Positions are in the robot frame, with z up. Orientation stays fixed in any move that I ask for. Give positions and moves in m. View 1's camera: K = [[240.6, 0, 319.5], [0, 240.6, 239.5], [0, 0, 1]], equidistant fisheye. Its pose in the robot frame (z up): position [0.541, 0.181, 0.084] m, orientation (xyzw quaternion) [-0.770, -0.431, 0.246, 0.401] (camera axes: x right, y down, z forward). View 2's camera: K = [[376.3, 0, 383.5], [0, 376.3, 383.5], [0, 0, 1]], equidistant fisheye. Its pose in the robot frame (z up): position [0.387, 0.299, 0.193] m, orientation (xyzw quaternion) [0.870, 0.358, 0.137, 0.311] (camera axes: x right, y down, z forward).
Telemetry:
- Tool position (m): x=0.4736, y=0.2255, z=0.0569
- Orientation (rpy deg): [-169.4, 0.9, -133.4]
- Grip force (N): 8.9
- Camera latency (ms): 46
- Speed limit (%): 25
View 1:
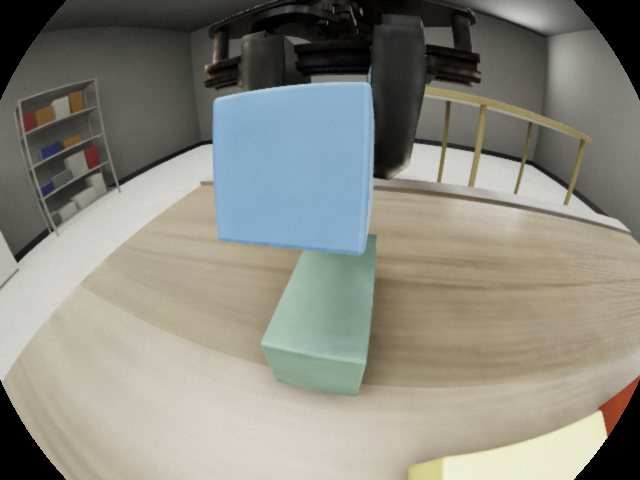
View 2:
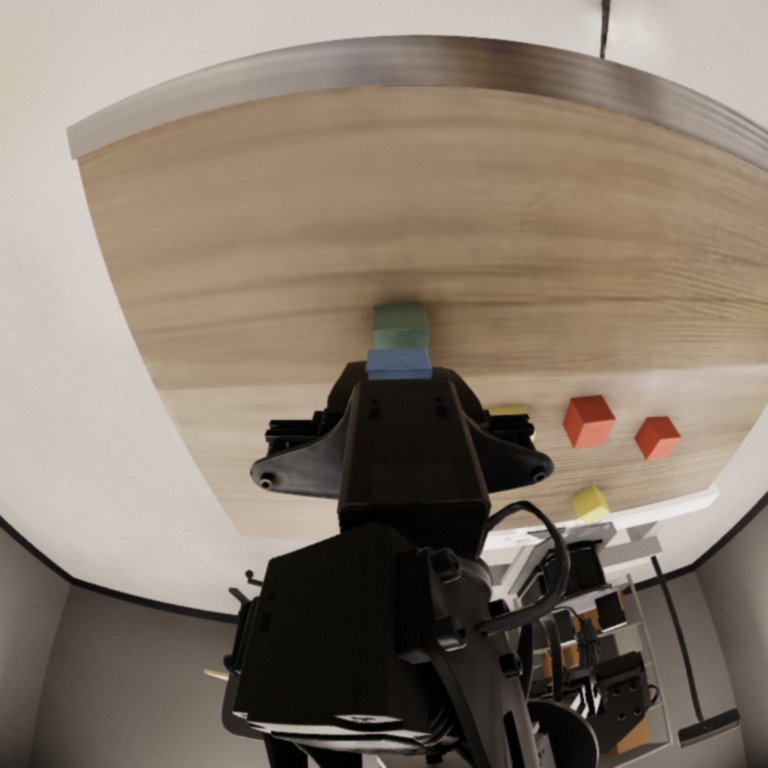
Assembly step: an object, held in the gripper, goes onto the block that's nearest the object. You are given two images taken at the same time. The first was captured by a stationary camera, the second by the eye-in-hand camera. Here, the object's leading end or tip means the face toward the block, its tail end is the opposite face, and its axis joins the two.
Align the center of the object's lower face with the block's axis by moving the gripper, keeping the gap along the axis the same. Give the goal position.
x=0.4759, y=0.2276, z=0.0569
